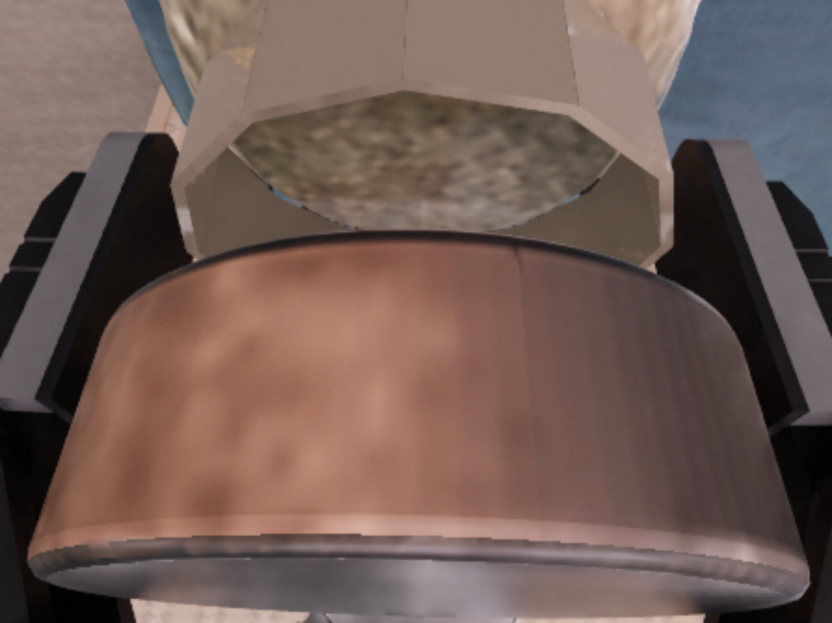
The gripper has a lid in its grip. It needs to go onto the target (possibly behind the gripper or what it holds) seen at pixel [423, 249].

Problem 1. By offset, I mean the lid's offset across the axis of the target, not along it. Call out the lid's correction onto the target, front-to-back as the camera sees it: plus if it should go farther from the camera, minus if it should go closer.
-3.0 mm
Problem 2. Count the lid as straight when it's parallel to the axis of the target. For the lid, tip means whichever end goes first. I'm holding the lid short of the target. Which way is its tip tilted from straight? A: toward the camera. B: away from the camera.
B
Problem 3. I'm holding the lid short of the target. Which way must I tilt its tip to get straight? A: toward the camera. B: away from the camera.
A
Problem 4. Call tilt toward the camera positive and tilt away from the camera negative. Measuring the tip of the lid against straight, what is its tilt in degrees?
-3°
